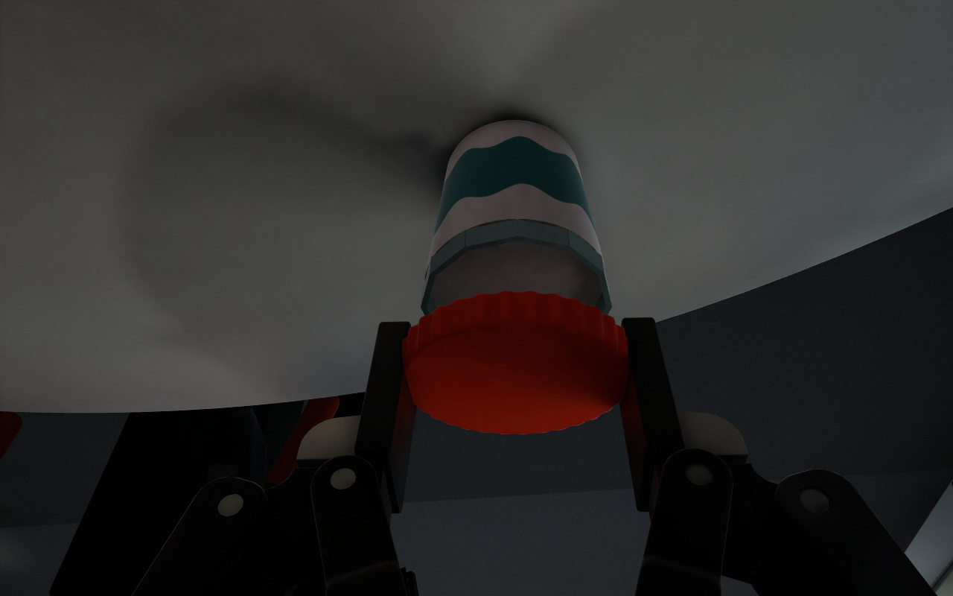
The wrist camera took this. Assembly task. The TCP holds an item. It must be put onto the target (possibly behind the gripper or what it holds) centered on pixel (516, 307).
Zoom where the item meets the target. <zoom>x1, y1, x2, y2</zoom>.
<zoom>300, 180, 670, 550</zoom>
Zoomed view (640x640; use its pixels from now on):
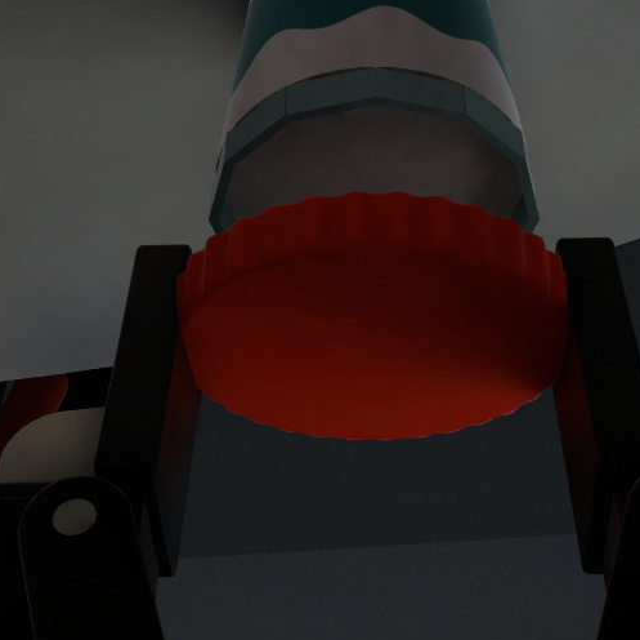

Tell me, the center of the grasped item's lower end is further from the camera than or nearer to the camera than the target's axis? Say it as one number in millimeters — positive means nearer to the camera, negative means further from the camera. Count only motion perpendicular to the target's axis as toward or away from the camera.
-0.3

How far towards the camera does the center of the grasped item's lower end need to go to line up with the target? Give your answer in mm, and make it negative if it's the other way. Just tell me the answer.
0.3

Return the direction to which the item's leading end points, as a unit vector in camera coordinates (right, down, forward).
[0.02, -0.81, 0.58]

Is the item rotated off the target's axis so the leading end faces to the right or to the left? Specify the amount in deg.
0 degrees

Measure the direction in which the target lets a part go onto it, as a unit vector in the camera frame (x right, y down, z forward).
[0.02, -0.73, 0.68]

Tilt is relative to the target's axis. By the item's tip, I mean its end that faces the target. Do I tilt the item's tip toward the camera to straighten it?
No.

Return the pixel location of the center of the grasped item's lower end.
[371, 304]

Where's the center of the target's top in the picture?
[373, 220]

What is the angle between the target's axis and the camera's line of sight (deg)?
48 degrees

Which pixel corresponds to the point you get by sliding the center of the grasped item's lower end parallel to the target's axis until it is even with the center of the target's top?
[369, 221]

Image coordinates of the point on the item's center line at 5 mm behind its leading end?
[372, 337]
